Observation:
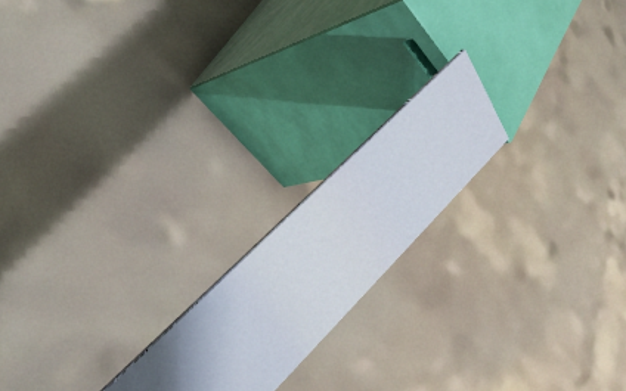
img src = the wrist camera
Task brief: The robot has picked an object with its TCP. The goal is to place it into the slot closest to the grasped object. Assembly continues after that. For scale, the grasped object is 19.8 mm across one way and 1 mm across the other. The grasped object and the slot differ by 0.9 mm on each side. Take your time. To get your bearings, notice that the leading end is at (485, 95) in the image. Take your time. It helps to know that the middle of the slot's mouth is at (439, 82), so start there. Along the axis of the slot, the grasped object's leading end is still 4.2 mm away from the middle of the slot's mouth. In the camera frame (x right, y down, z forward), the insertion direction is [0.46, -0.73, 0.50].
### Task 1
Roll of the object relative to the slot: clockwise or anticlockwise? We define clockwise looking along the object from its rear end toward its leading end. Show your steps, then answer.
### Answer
Across its leading end, its midline runs from (463, 50) to (506, 138)
Matched to the slot, that would run from (460, 50) to (509, 138)
So it's rolled about 4° clockwise
Answer: clockwise
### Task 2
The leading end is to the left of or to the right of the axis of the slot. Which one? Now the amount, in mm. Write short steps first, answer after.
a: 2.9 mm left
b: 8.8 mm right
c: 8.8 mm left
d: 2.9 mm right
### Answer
Leading end at (485, 95), slot at (439, 82)
Gap along the axis ≈ 4.2 mm
Pushed straight in, it lands at (493, 80)
Its miss has a component of 46.6 px to the right
Scale that way ≈ 5.28 px/mm
Offset = 46.6 / 5.28 = 8.8 mm
Answer: b
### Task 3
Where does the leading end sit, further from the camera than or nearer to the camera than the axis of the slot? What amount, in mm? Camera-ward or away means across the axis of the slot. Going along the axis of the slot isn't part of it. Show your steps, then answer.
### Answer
Leading end at (485, 95), slot at (439, 82)
Gap along the axis ≈ 4.2 mm
Pushed straight in, it lands at (493, 80)
Its miss has a component of 27.9 px nearer to the camera
Scale that way ≈ 3.57 px/mm
Offset = 27.9 / 3.57 = 7.8 mm
Answer: nearer, 7.8 mm
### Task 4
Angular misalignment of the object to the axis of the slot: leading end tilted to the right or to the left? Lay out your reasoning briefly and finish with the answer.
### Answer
Leading end at (485, 95)
50 mm back along its center line: (302, 280)
If it were straight, that would be at (365, 318)
The difference has a component of 73.7 px to the left
At about 6.56 px/mm, that's 73.7 / 6.56 = 11.2 mm
Its rear end leans asin(11.2 / 50) = 13° that way, so its leading end points to the right
Answer: right
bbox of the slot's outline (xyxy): [401, 38, 474, 122]
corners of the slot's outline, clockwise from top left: (401, 42), (412, 38), (474, 120), (463, 122)
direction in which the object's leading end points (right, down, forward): [0.65, -0.63, 0.43]
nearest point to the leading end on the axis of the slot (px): (430, 96)
